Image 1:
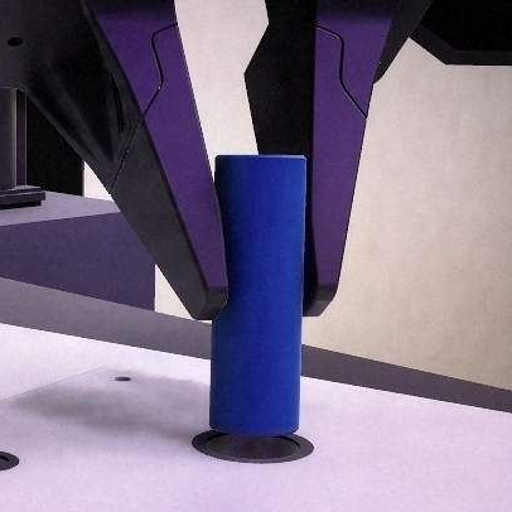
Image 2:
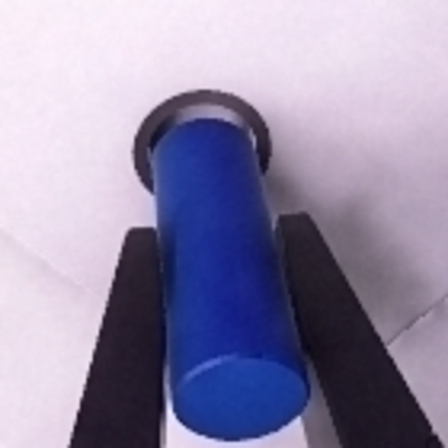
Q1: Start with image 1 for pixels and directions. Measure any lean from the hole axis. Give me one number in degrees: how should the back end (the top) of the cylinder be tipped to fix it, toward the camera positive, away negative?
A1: +6°
